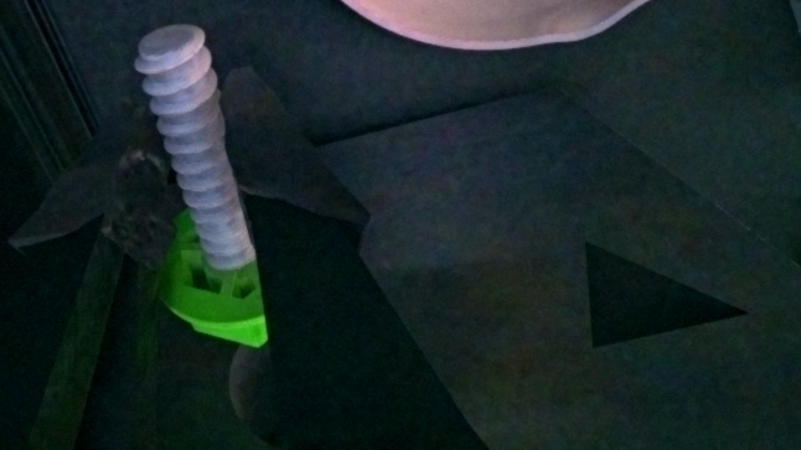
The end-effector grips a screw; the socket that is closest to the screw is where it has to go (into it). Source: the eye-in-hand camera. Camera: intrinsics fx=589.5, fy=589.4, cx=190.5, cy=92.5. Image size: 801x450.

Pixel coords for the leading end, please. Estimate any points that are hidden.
(247, 289)
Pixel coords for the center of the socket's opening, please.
(306, 372)
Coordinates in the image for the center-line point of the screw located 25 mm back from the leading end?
(219, 202)
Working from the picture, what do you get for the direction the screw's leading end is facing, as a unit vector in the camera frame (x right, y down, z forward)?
[0.26, 0.81, 0.52]
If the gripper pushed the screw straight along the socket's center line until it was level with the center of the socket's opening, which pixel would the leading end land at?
(273, 372)
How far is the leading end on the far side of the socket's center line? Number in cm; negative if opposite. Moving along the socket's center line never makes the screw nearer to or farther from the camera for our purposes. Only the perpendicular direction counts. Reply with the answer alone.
0.22
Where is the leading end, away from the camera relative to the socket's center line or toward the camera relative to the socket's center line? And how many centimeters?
0.22 cm away
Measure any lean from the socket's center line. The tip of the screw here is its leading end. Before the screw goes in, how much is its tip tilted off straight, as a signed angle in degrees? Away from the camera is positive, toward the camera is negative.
+5°
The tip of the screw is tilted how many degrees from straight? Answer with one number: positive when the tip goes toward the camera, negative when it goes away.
-5°
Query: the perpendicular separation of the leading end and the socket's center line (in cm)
0.73
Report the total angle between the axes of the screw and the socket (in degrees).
5
